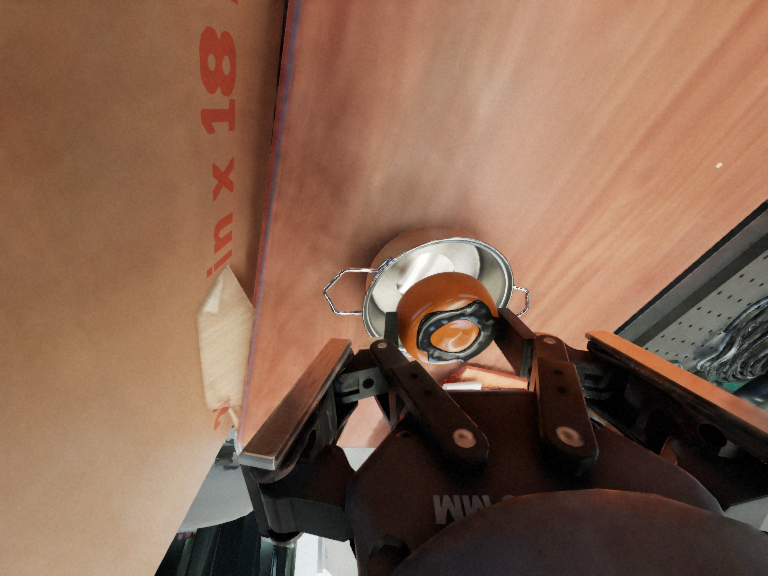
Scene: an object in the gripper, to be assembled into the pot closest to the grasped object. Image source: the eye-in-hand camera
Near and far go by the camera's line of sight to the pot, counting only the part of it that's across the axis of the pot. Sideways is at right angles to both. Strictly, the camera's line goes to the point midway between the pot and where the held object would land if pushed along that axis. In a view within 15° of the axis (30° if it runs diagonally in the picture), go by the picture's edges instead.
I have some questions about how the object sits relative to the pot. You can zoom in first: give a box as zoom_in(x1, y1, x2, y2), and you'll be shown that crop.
zoom_in(210, 150, 510, 450)
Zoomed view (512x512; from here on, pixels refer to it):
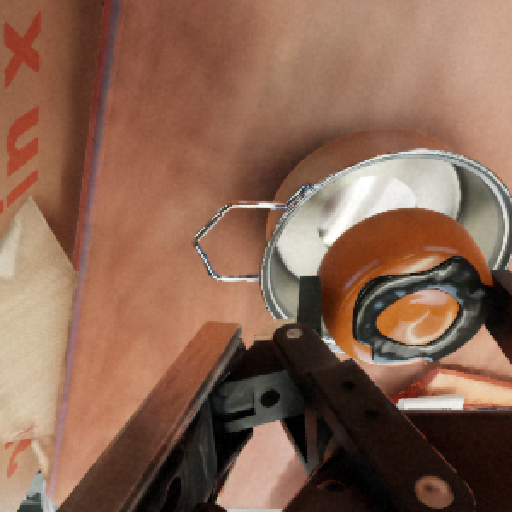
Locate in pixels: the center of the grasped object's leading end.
(391, 268)
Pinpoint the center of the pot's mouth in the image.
(390, 268)
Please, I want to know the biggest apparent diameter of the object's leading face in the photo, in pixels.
155 px
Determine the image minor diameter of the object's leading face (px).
108 px
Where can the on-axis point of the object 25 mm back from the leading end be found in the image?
(414, 317)
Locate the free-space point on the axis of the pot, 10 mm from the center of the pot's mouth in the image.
(398, 287)
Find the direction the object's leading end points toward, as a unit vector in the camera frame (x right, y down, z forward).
[-0.15, -0.60, 0.79]
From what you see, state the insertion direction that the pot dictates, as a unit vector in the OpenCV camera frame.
[-0.15, -0.60, 0.78]
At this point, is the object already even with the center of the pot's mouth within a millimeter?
yes
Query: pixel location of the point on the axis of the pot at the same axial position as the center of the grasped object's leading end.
(390, 269)
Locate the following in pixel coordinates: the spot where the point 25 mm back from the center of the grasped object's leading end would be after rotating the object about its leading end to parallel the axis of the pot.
(414, 318)
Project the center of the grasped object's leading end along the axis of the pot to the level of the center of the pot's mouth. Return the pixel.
(391, 268)
